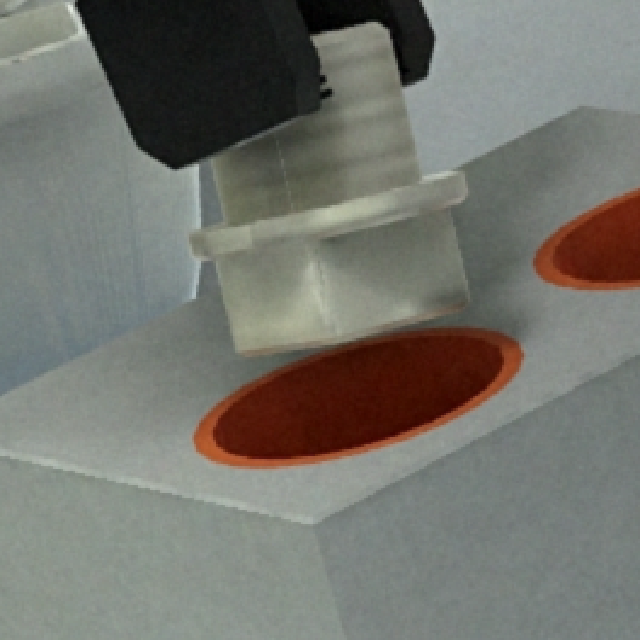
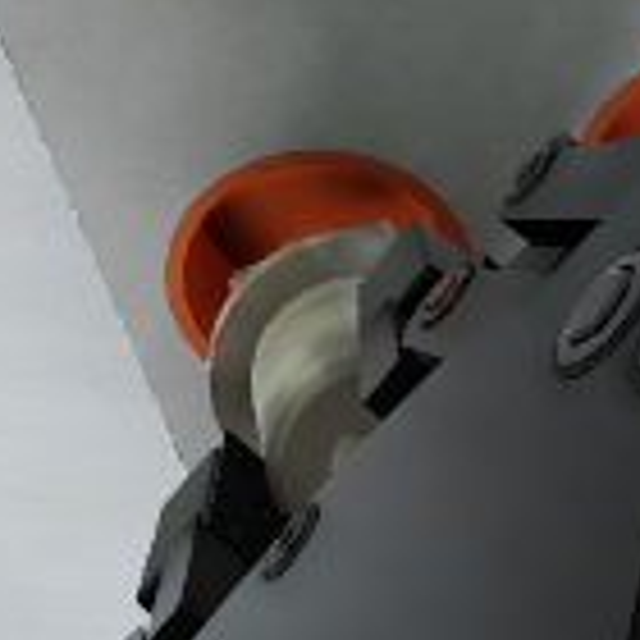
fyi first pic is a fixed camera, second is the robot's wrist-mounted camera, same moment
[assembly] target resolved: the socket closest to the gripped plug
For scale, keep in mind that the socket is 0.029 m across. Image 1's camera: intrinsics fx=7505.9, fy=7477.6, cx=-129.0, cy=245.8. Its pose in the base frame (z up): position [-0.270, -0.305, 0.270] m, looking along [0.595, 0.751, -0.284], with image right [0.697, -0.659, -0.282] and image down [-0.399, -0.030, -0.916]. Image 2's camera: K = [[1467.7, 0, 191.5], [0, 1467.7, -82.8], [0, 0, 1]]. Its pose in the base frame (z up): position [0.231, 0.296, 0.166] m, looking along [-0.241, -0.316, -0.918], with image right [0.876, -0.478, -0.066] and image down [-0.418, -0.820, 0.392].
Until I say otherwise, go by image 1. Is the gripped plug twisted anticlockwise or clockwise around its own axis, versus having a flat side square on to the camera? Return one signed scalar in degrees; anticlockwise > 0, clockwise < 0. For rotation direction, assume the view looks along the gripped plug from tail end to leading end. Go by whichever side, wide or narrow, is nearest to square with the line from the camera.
35
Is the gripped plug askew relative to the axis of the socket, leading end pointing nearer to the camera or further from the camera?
Nearer
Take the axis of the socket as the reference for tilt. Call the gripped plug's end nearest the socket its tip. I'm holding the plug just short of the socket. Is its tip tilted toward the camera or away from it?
Toward the camera.
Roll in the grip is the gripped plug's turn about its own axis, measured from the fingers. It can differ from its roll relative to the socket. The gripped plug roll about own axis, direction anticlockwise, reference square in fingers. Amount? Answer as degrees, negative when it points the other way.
-30
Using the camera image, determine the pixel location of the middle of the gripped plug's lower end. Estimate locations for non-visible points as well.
(354, 333)
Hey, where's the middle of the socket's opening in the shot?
(357, 396)
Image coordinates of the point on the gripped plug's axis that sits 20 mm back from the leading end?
(308, 132)
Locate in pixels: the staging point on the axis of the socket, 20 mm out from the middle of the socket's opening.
(302, 207)
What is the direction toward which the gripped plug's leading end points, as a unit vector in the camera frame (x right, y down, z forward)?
[0.23, 0.97, 0.03]
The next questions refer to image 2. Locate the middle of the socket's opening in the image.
(319, 282)
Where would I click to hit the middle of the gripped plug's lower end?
(335, 316)
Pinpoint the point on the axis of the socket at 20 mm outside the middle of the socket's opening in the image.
(322, 414)
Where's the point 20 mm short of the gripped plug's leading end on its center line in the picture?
(368, 412)
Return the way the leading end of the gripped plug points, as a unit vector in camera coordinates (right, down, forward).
[-0.05, -0.16, 0.99]
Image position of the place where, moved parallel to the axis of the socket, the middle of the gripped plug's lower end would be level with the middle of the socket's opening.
(333, 280)
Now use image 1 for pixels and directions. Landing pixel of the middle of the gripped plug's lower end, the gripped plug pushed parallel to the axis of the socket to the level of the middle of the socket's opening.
(371, 390)
